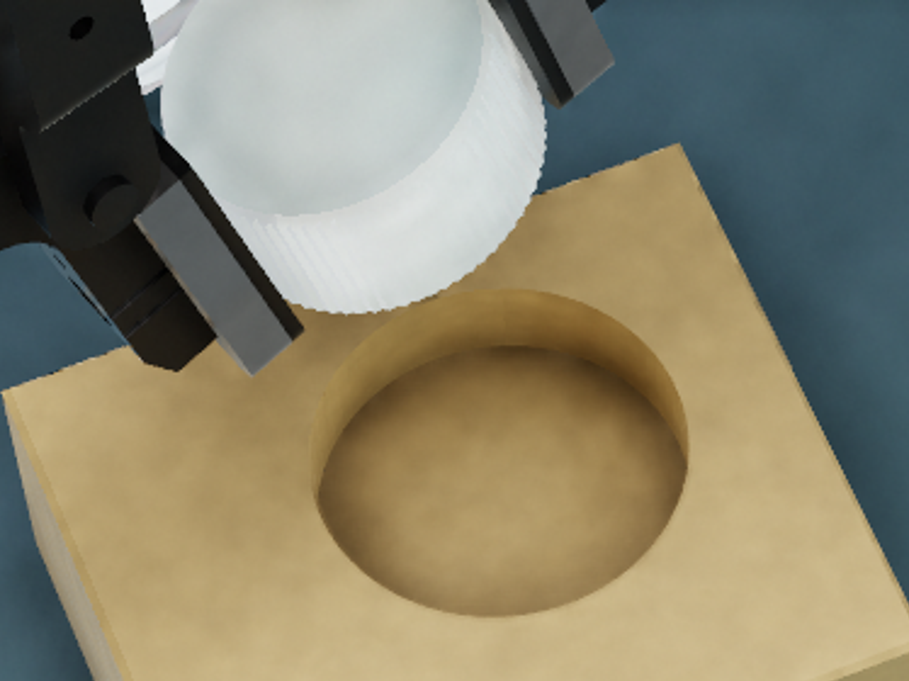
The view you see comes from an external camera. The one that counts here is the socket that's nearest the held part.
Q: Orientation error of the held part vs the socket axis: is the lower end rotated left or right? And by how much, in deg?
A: 14° right

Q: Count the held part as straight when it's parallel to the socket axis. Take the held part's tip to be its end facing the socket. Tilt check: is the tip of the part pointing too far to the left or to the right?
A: right

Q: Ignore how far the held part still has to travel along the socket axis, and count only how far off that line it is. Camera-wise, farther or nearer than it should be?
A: Farther

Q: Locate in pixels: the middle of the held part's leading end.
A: [380, 162]

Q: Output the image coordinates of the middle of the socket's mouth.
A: [498, 450]

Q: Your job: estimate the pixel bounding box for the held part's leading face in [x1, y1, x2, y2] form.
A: [216, 11, 547, 316]

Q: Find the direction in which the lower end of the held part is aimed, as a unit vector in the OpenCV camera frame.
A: [0.32, 0.43, 0.84]

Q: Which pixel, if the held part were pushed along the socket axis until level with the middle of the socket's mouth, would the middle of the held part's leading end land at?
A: [402, 336]

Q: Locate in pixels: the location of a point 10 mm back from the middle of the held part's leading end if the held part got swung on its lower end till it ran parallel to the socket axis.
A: [373, 102]

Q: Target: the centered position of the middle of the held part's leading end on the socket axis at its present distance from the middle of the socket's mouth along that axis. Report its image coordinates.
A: [480, 278]
